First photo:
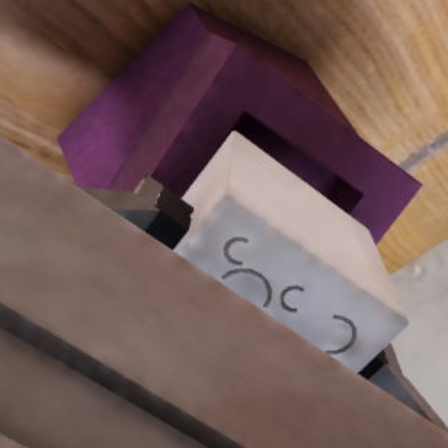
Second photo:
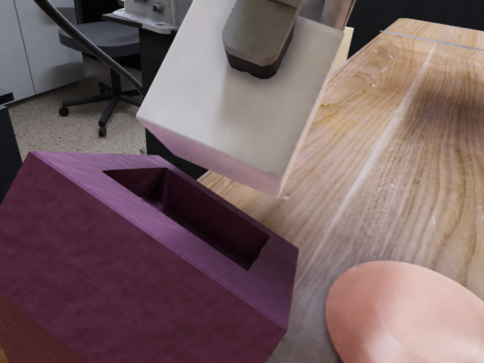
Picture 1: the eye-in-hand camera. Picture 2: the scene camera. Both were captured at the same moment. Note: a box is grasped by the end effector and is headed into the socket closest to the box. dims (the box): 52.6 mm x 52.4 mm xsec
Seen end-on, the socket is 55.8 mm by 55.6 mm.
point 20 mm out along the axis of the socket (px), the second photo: (227, 163)
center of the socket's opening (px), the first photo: (259, 222)
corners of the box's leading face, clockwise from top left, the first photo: (234, 128), (369, 229), (265, 340), (136, 257)
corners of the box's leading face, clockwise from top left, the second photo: (133, 117), (281, 179), (278, 200), (173, 155)
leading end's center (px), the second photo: (216, 164)
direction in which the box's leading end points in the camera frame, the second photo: [-0.41, 0.91, -0.13]
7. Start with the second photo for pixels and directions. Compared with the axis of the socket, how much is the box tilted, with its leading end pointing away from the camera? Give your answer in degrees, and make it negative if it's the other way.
-15.9
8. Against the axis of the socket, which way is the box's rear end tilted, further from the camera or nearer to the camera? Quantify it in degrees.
further, 15.9 deg
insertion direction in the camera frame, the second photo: [-0.53, 0.84, 0.14]
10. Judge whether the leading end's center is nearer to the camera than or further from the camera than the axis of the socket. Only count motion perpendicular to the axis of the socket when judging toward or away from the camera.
further
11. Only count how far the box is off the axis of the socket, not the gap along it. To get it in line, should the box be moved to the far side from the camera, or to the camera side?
To the camera side, 8 mm.
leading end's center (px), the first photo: (250, 243)
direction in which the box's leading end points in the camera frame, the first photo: [0.04, -0.43, 0.90]
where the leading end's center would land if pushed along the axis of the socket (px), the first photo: (236, 223)
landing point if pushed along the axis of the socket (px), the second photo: (195, 200)
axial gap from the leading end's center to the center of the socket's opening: 17 mm
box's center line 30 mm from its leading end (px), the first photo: (250, 290)
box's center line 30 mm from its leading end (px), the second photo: (248, 96)
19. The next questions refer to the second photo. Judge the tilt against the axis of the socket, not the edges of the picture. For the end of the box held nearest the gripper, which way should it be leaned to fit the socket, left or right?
right
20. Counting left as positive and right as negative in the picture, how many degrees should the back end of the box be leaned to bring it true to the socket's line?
-6.9°
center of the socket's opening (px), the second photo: (199, 208)
